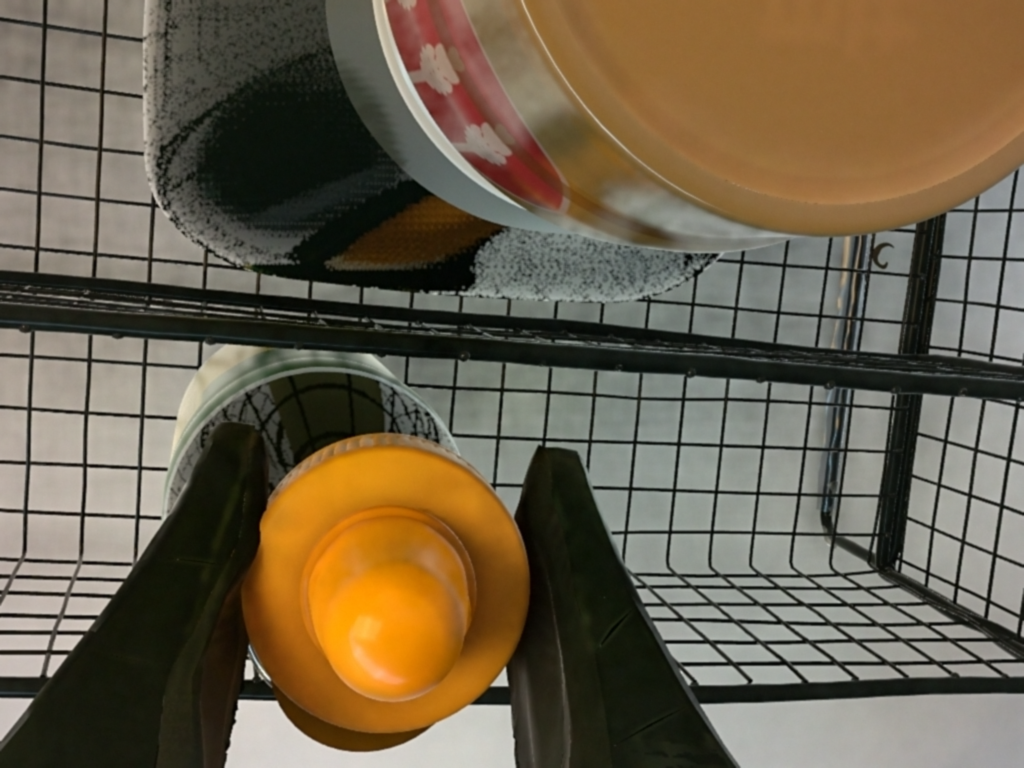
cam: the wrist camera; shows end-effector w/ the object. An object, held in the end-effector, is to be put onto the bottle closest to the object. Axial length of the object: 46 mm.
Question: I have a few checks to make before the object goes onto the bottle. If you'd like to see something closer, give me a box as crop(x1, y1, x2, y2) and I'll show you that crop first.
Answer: crop(60, 148, 680, 768)
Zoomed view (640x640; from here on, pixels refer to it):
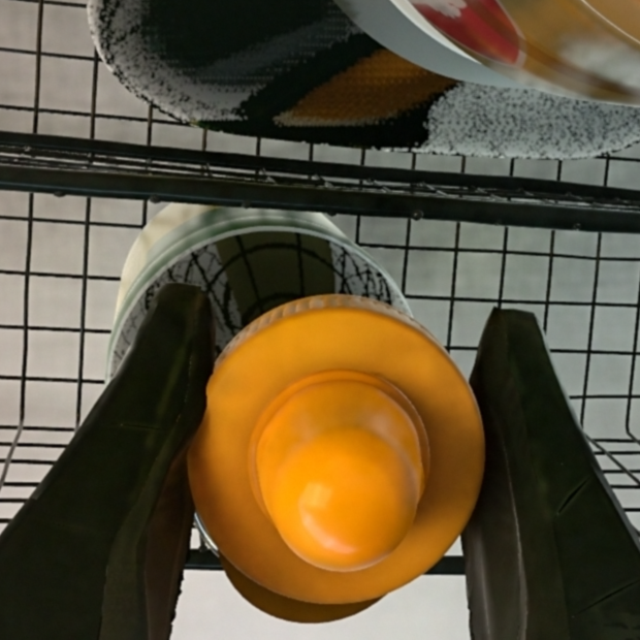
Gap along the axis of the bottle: 5.4 mm
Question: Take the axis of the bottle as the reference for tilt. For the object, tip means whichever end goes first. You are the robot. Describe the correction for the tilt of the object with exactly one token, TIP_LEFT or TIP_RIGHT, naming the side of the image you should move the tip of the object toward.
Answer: TIP_LEFT
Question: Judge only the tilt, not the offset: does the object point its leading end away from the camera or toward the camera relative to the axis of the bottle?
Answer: Away
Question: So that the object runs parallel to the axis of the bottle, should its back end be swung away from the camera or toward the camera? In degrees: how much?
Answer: Away, 11.9 deg
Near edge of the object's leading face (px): (284, 303)
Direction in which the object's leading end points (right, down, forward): [-0.14, 0.02, 0.99]
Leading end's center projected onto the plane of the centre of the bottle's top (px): (328, 417)
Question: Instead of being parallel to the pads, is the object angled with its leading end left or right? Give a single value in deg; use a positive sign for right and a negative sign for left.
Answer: -0.4
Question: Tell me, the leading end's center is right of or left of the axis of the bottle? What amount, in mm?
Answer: Right, 5.6 mm
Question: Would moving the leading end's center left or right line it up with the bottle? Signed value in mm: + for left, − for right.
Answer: 5.6
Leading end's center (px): (335, 431)
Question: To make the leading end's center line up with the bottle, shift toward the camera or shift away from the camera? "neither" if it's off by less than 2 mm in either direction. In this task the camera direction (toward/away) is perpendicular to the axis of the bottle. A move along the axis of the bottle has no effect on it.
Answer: Away
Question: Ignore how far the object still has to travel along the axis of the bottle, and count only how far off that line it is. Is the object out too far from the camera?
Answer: No
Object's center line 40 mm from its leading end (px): (347, 498)
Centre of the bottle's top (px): (321, 525)
